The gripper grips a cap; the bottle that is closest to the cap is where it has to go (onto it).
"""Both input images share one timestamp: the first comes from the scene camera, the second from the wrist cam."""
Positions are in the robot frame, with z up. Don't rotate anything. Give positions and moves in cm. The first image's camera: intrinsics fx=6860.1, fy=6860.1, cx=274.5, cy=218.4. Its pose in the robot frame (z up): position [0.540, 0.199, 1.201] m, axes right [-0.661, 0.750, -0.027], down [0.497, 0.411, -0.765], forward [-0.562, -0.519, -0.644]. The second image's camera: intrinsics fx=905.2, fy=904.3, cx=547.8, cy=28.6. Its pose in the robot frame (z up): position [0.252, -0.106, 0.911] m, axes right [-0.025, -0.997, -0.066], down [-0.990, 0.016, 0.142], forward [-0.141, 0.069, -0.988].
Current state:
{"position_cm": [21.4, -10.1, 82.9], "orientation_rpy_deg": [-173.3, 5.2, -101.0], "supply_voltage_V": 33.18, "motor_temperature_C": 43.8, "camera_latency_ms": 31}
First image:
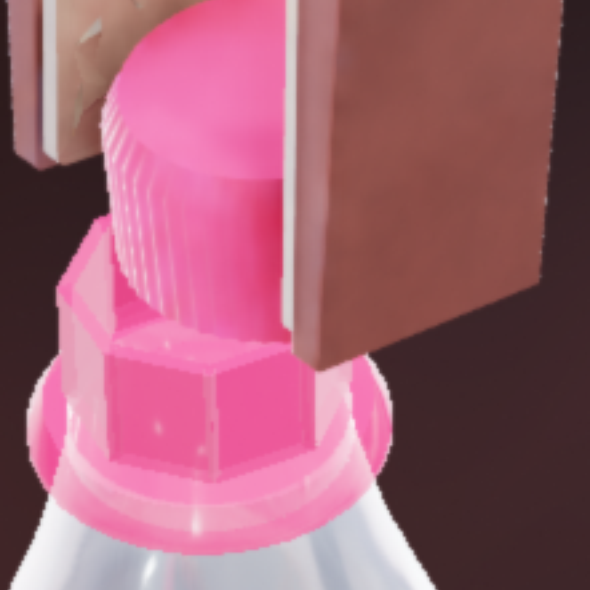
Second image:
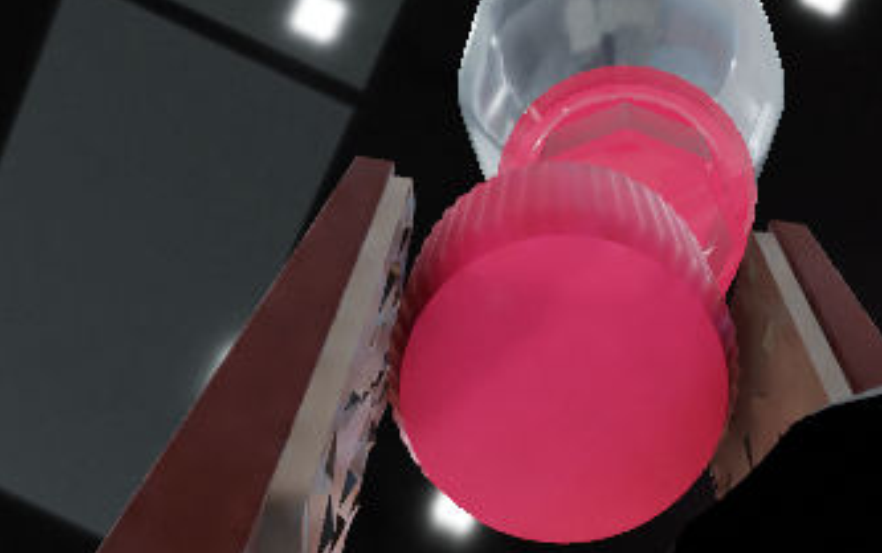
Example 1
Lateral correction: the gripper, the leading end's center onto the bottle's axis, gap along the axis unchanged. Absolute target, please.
[21.8, -10.8, 82.9]
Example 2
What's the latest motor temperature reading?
43.8 C
